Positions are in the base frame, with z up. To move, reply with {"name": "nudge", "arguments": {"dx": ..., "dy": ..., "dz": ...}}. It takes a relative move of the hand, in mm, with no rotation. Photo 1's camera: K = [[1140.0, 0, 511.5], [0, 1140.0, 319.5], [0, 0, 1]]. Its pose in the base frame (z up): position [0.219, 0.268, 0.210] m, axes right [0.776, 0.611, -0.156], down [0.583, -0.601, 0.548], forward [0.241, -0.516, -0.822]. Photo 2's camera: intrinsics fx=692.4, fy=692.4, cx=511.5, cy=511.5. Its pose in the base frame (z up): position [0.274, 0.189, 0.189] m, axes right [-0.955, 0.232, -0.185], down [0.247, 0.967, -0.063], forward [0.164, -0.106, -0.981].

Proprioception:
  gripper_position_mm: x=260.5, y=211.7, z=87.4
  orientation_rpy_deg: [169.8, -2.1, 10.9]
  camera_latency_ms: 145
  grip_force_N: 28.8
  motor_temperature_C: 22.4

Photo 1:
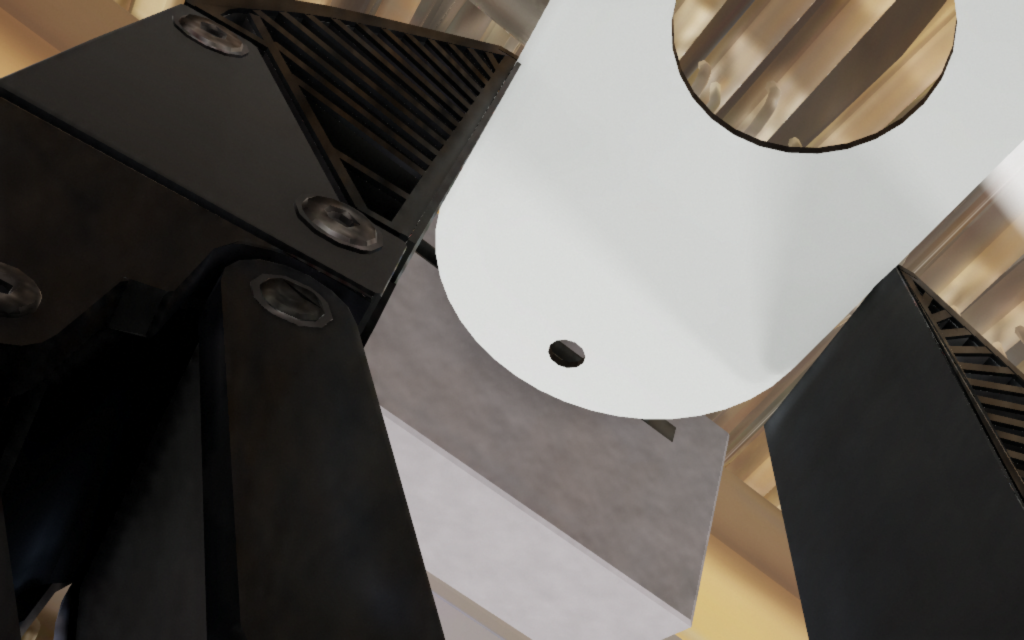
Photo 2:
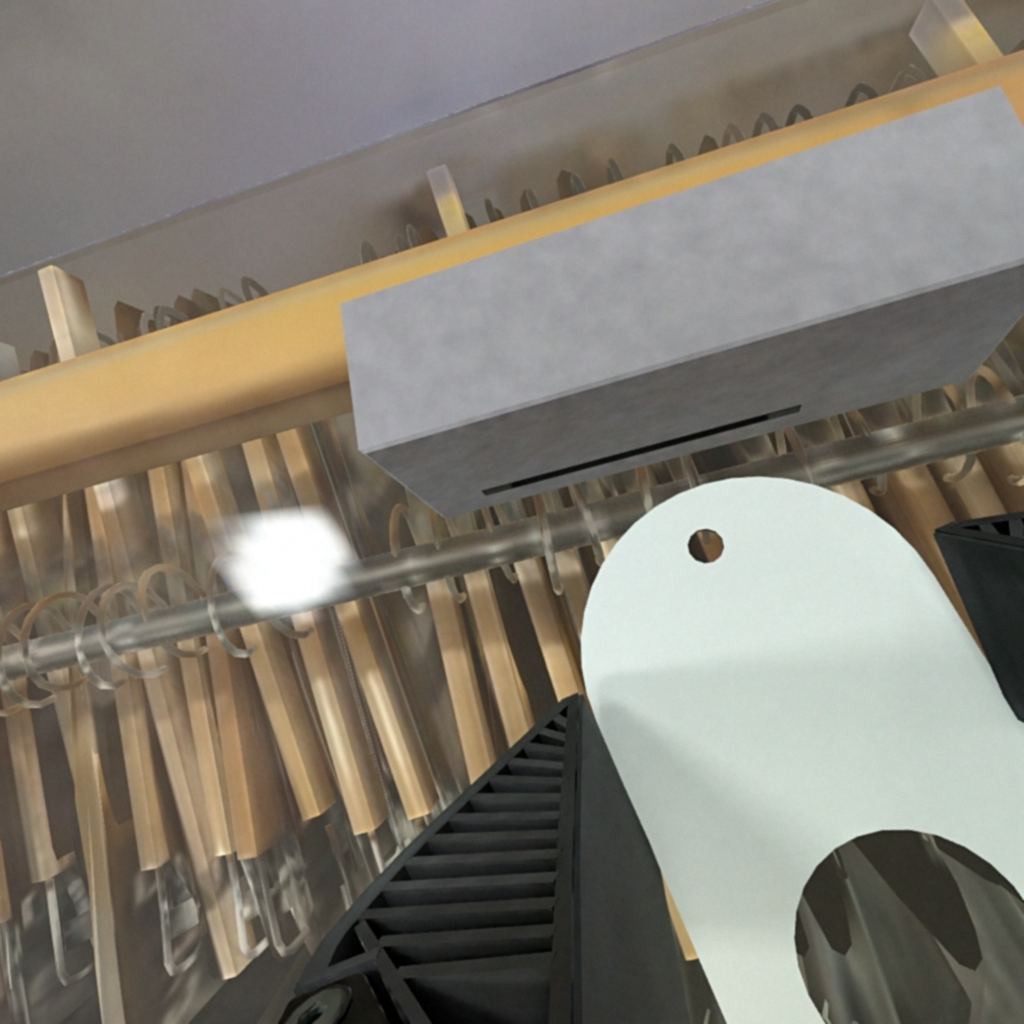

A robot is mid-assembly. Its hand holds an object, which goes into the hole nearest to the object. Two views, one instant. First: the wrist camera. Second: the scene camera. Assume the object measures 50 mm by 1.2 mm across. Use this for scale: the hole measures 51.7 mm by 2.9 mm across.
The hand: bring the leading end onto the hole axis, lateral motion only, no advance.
{"name": "nudge", "arguments": {"dx": 3.7, "dy": 6.0, "dz": -27.0}}
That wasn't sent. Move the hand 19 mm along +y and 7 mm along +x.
{"name": "nudge", "arguments": {"dx": 7.0, "dy": 19.0, "dz": 0.0}}
